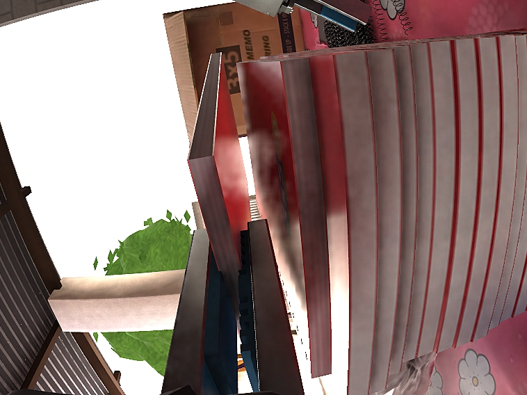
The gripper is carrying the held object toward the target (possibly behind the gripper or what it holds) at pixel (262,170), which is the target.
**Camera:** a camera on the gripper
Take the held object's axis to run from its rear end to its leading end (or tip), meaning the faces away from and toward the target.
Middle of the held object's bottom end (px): [239, 174]
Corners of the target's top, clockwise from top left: [235, 62], [280, 59], [311, 380], [256, 205]
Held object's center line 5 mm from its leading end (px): [227, 177]
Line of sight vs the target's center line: 85°
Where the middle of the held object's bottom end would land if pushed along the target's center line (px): [259, 171]
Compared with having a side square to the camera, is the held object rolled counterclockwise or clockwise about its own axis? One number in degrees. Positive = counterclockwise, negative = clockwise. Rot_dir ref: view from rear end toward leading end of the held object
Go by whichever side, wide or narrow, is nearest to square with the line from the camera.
-28
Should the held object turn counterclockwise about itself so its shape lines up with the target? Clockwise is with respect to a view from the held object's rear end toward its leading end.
Yes
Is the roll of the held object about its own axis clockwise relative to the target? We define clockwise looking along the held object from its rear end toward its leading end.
Yes
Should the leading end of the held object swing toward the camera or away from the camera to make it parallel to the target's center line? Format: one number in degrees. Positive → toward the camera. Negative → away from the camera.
-5
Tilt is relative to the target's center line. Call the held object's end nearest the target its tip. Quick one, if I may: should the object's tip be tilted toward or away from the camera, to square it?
Away
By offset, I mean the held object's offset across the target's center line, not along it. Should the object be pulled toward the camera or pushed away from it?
pulled
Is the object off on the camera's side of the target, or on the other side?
the other side
